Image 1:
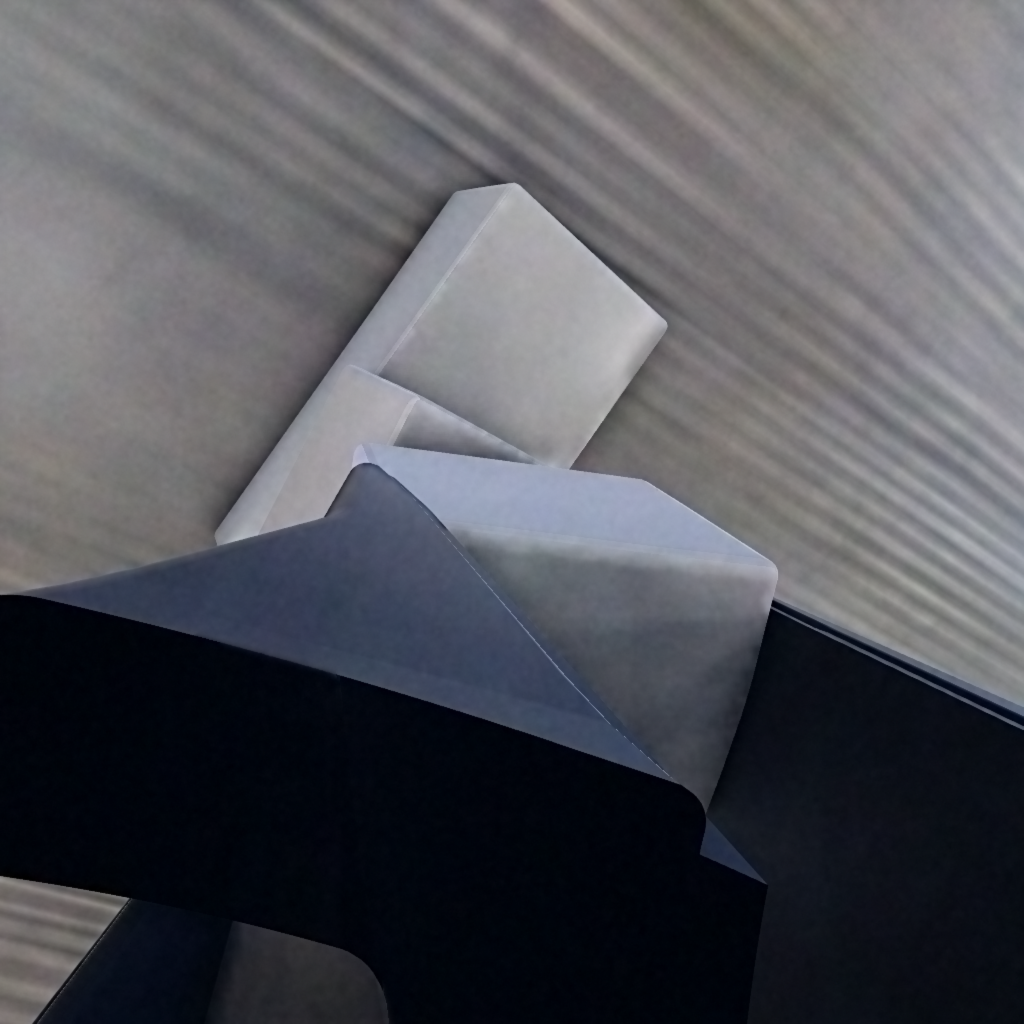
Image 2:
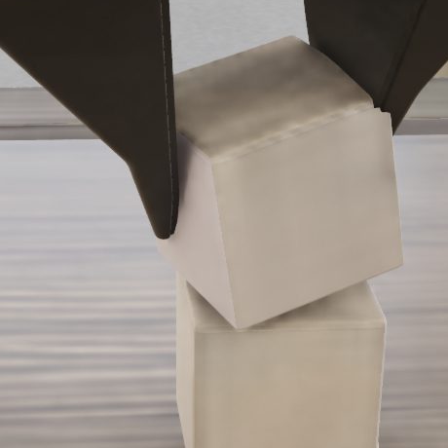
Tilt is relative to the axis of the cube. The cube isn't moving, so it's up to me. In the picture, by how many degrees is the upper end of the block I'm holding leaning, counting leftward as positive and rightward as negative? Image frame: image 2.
8.7°
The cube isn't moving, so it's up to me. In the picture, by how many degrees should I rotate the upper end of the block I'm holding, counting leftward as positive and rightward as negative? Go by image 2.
-8.7°
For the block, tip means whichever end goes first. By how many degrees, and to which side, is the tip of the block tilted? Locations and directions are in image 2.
8.7° to the right
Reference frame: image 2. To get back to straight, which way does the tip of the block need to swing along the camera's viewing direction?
Toward the camera
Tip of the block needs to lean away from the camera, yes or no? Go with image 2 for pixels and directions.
No
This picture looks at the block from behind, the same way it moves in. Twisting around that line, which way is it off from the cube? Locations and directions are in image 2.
Counterclockwise.
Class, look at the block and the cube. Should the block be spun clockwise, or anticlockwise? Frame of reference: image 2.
clockwise
